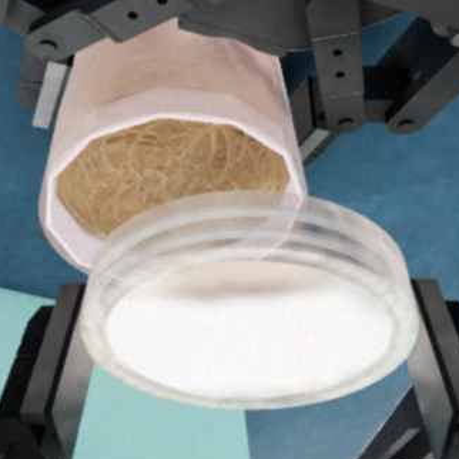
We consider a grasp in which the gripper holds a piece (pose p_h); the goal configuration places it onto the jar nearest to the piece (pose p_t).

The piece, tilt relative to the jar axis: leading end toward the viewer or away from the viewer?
toward
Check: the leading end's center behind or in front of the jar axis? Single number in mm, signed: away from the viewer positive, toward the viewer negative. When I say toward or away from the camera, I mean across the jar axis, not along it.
4.3
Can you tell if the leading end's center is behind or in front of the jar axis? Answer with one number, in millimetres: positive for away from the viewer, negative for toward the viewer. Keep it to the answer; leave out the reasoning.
4.3
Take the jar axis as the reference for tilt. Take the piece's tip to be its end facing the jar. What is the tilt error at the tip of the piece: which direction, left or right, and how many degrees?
Right, 6°
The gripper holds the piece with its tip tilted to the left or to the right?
The tip is tilted to the right.
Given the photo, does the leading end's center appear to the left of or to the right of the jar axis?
right
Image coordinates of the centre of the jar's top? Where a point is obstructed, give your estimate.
(172, 212)
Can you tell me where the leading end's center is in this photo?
(247, 290)
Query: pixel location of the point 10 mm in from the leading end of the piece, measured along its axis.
(247, 325)
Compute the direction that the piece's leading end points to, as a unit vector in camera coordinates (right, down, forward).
[0.01, -0.67, 0.74]
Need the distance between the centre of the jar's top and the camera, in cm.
17.7 cm
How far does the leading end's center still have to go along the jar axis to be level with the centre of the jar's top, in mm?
25.6 mm
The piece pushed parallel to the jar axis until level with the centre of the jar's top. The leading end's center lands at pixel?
(236, 215)
